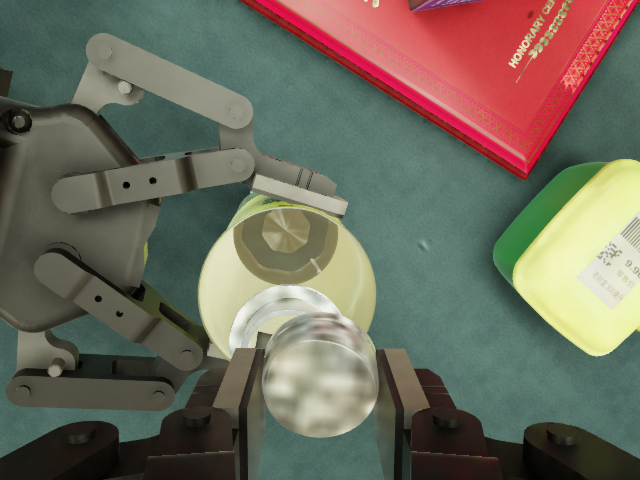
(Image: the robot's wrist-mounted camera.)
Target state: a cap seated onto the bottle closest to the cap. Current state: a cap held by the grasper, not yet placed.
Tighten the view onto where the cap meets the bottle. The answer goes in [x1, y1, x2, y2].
[200, 190, 490, 480]
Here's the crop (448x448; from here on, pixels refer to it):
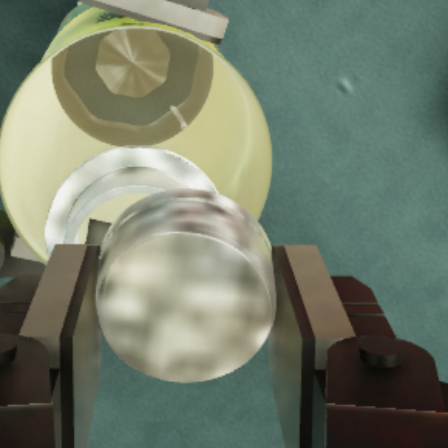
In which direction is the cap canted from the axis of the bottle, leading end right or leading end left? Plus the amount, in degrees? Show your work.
Leading end at (185, 266)
10 mm back along its center line: (185, 301)
If it were straight, that would be at (190, 290)
The difference has a component of 5.8 px left
At about 6.66 px/mm, that's 5.8 / 6.66 = 0.9 mm
Its back end leans asin(0.9 / 10) = 5° that way, so its leading end points right
Answer: Right, 5 deg
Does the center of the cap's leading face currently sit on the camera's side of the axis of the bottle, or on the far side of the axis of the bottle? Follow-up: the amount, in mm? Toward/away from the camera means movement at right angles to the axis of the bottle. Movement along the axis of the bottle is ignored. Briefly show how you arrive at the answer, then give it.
Leading end at (185, 266), bottle at (138, 257)
Gap along the axis ≈ 4.8 mm
Pushed straight on, it lands at (184, 256)
Its miss has a component of 4.8 px away from the camera
Scale that way ≈ 5.8 px/mm
Offset = 4.8 / 5.8 = 0.8 mm
Answer: Far side, 0.8 mm
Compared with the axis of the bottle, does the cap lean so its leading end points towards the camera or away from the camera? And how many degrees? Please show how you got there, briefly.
Leading end at (185, 266)
10 mm back along its center line: (185, 301)
If it were straight, that would be at (190, 290)
The difference has a component of 10.0 px away from the camera
At about 6.29 px/mm, that's 10.0 / 6.29 = 1.6 mm
Its back end leans asin(1.6 / 10) = 9° that way, so its leading end points towards the camera
Answer: Towards, 9 deg
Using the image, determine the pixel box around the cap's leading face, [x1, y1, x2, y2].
[98, 187, 273, 341]
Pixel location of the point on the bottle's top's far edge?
(146, 328)
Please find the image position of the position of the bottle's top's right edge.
(213, 247)
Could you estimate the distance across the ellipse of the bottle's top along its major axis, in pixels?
151 px
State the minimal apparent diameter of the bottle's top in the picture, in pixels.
143 px
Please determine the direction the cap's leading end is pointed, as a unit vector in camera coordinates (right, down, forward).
[0.00, -0.34, 0.94]
